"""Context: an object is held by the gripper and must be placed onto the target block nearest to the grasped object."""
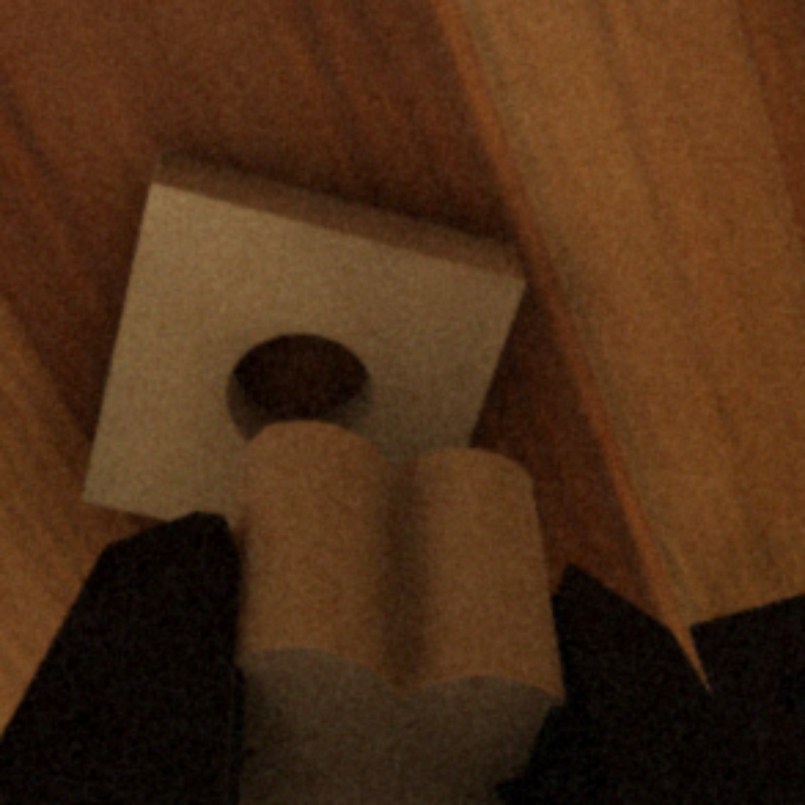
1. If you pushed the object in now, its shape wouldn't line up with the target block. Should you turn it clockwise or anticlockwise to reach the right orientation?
Turn it clockwise.
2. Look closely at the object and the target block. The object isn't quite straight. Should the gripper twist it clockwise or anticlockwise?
clockwise
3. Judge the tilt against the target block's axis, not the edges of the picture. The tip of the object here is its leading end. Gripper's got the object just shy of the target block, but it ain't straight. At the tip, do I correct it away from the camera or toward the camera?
Away
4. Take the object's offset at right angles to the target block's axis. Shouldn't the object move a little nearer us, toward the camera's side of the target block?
No
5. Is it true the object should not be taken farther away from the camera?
No
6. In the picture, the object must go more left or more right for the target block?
More left
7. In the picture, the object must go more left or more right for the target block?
More left
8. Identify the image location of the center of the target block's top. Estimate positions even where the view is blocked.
[296, 398]
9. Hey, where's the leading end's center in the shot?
[371, 536]
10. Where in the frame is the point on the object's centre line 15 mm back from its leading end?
[372, 660]
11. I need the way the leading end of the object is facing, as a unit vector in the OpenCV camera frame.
[-0.01, -0.55, 0.84]
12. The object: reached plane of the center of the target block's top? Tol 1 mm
No
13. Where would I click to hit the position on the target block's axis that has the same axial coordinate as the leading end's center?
[291, 586]
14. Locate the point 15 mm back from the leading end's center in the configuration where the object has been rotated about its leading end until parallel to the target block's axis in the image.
[377, 649]
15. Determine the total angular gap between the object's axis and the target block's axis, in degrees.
5
